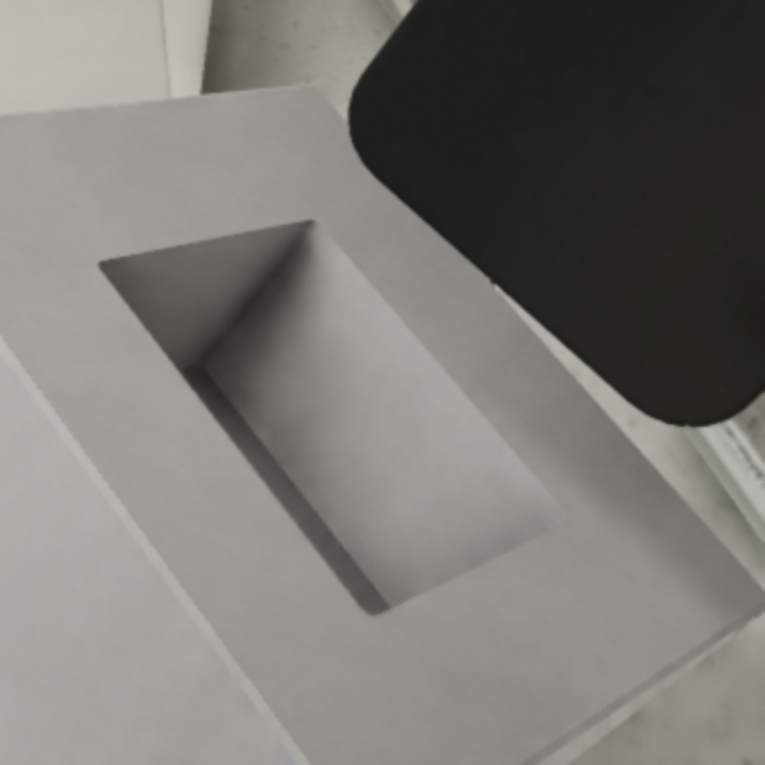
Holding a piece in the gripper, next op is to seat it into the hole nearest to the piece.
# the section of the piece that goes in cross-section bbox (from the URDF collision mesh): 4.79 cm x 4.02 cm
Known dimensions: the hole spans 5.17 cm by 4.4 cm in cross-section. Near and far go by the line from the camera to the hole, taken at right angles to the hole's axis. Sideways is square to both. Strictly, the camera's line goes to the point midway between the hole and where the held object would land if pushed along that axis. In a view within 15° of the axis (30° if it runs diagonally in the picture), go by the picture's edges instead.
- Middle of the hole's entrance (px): [339, 393]
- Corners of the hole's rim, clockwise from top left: [93, 261], [315, 218], [572, 520], [369, 619]
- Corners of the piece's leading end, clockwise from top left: [338, 150], [479, 64], [758, 302], [663, 439]
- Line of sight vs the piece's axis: 65.5°
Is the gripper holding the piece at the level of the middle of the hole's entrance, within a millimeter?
No
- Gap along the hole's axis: 35 mm
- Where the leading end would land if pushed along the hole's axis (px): [373, 432]
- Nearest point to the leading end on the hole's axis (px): [520, 190]
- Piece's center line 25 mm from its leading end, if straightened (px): [725, 54]
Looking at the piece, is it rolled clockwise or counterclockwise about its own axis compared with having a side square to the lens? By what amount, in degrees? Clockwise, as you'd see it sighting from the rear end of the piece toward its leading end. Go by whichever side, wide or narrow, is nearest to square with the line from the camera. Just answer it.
Clockwise, 1.8°
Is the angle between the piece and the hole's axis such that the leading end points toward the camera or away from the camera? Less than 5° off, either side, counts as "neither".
neither
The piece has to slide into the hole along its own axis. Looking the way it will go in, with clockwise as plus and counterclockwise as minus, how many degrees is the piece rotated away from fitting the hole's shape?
-14.1°
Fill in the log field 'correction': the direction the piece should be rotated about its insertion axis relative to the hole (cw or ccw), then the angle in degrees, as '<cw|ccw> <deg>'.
cw 14.1
